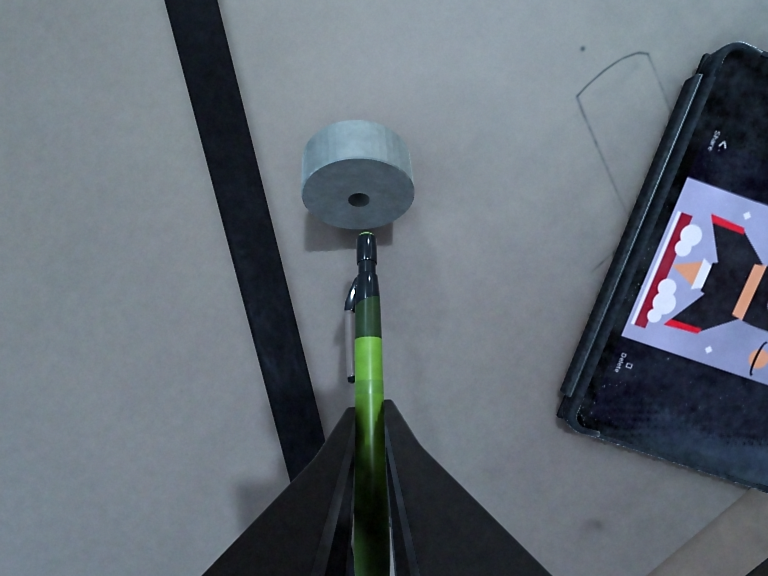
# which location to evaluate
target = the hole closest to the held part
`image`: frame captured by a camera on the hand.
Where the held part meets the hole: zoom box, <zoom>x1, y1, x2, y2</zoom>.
<zoom>290, 170, 430, 310</zoom>
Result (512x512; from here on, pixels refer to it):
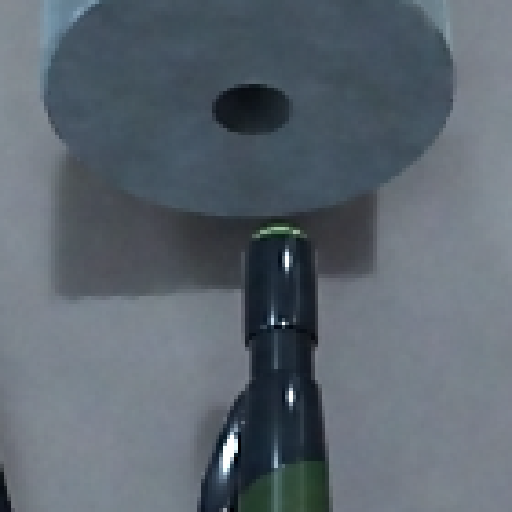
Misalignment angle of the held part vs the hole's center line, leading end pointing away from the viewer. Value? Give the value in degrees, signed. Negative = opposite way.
4
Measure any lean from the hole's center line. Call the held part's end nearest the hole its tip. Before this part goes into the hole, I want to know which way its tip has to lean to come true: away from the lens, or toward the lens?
Toward the lens
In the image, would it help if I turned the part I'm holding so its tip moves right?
No
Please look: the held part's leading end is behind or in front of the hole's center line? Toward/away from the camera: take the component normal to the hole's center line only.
behind
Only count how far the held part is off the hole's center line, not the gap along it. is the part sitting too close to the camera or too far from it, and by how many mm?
too far from the camera, 2.1 mm
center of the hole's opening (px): [252, 110]
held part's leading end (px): [279, 240]
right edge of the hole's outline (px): [293, 109]
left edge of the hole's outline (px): [212, 111]
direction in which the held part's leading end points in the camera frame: [-0.04, -0.91, 0.41]
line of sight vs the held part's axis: 55°
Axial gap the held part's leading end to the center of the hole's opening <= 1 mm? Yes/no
no
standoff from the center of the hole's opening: 19.4 mm
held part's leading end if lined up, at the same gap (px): [259, 233]
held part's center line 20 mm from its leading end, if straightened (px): [287, 377]
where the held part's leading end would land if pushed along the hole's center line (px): [272, 119]
